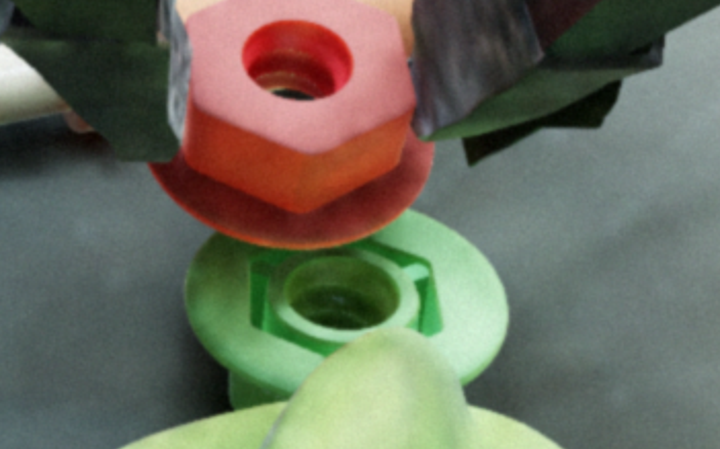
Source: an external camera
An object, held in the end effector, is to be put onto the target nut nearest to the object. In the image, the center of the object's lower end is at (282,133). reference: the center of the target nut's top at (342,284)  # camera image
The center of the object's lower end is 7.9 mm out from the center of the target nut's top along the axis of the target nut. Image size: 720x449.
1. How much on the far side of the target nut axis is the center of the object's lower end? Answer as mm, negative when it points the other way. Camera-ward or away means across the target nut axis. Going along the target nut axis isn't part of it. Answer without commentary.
+17.6
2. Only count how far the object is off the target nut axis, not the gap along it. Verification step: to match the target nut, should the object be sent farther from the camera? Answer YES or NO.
NO
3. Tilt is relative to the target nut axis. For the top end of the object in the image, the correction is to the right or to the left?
left
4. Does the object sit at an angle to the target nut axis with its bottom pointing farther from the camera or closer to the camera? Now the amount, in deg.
16.5 deg farther
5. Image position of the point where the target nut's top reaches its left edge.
(183,272)
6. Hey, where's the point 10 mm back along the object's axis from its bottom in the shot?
(294,76)
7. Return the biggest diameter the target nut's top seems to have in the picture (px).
324
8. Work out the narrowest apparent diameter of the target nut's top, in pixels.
204
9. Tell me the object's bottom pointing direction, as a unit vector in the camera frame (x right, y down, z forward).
[0.02, 0.64, 0.77]
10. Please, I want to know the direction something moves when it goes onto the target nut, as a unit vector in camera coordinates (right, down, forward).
[0.07, 0.84, 0.54]
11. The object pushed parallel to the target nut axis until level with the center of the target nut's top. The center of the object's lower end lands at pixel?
(281,187)
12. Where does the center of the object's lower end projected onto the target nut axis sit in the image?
(346,226)
